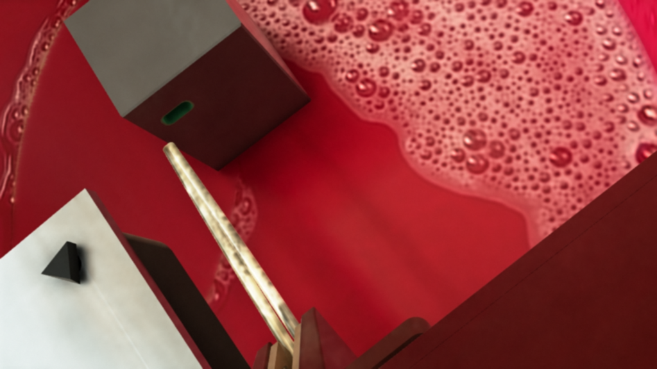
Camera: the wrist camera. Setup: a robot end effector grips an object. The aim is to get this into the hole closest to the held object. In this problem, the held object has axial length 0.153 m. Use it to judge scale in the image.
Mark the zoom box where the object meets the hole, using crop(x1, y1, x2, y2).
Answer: crop(80, 80, 230, 230)
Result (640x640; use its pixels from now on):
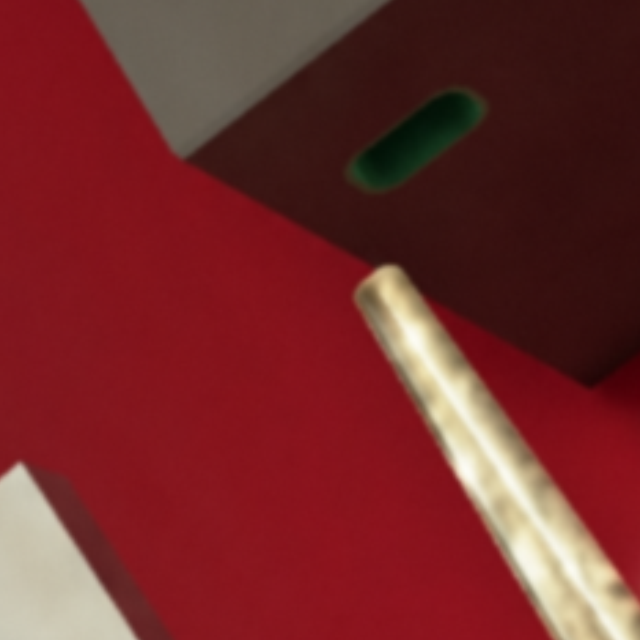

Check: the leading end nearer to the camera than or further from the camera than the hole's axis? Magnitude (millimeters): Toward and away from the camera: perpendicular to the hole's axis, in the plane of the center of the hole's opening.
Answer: 3.1 mm nearer

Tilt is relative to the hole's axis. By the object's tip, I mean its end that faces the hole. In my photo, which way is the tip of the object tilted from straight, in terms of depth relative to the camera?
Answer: Away from the camera

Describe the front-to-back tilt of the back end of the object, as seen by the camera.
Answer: Leaning toward the camera

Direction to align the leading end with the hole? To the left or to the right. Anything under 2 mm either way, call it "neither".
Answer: Right
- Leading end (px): [374, 278]
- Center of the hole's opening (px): [417, 140]
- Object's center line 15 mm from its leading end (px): [498, 469]
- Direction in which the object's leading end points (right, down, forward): [-0.54, -0.72, 0.43]
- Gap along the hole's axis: 8.0 mm
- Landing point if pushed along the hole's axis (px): [308, 174]
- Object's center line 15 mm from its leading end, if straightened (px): [502, 484]
